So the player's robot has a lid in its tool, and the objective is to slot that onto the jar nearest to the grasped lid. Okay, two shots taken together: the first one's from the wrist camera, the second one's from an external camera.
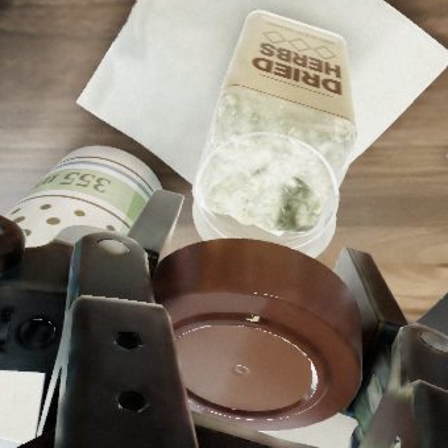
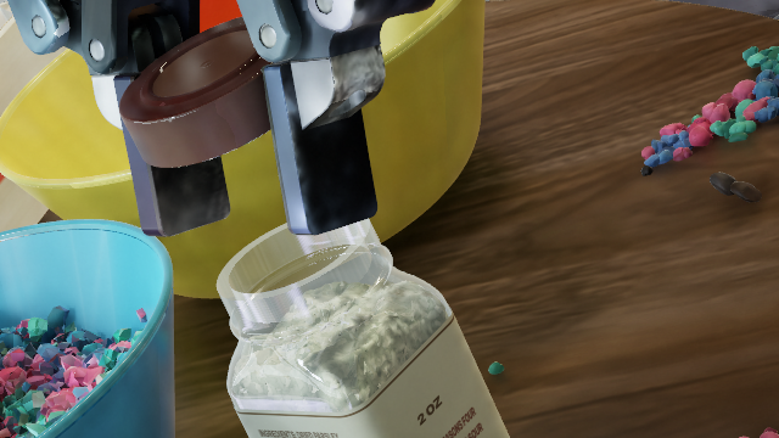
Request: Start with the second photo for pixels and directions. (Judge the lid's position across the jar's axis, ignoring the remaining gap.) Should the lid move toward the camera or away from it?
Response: toward
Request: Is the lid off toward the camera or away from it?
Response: away
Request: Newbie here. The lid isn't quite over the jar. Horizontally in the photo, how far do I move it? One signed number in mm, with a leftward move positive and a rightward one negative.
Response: +1.6 mm
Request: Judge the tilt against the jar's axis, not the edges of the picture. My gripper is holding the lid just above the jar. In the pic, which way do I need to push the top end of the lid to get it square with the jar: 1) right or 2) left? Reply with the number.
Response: 1
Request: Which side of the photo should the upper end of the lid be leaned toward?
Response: The right.
